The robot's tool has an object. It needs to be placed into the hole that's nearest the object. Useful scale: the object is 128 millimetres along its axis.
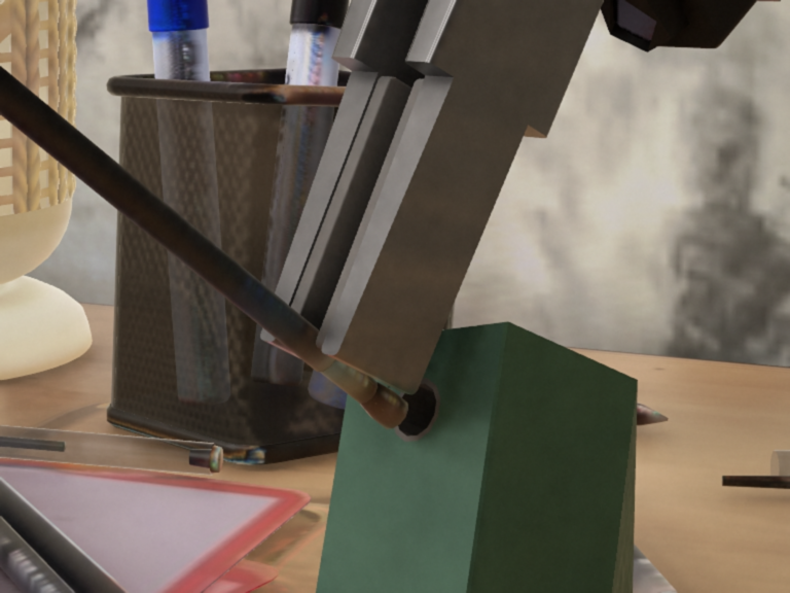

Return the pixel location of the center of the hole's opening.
(416, 409)
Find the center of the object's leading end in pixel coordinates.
(394, 414)
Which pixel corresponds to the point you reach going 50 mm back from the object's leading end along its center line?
(201, 255)
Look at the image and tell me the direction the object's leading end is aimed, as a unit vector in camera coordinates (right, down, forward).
[0.61, 0.53, 0.59]
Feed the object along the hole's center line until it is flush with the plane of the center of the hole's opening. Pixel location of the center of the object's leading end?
(410, 420)
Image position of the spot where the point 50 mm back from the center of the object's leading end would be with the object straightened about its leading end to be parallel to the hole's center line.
(172, 327)
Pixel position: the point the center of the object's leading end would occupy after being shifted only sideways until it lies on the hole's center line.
(400, 403)
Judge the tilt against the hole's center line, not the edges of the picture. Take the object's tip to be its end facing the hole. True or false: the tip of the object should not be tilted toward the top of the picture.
False
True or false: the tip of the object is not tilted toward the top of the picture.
True
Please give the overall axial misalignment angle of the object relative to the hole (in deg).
14.3°
